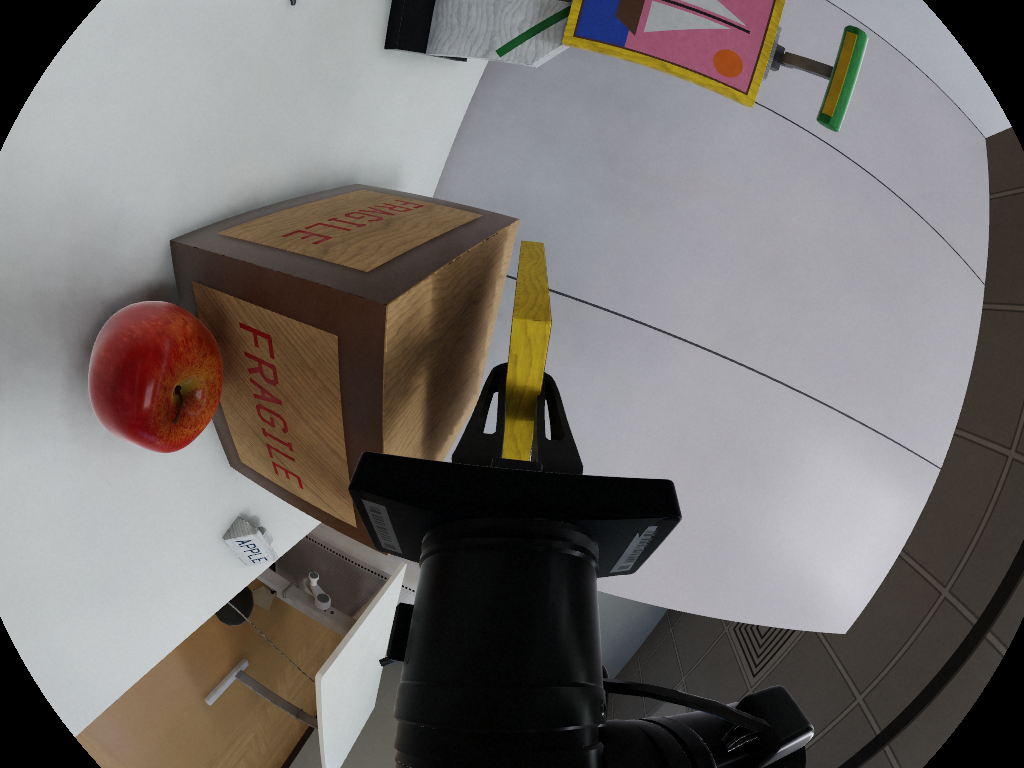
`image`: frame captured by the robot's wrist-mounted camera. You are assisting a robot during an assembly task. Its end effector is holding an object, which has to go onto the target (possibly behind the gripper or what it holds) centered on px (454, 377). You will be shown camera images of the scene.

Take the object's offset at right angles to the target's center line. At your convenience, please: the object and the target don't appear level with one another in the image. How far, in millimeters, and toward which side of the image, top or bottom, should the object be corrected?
Toward the bottom, 2.1 mm

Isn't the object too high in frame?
Yes

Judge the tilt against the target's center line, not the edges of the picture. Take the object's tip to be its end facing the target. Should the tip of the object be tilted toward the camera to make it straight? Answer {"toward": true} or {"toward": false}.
{"toward": false}

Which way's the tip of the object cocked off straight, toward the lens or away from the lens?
Toward

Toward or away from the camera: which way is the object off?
Toward the camera

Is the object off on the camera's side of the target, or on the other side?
the camera's side

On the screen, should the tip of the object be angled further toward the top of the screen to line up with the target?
Yes

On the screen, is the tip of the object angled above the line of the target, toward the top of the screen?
No
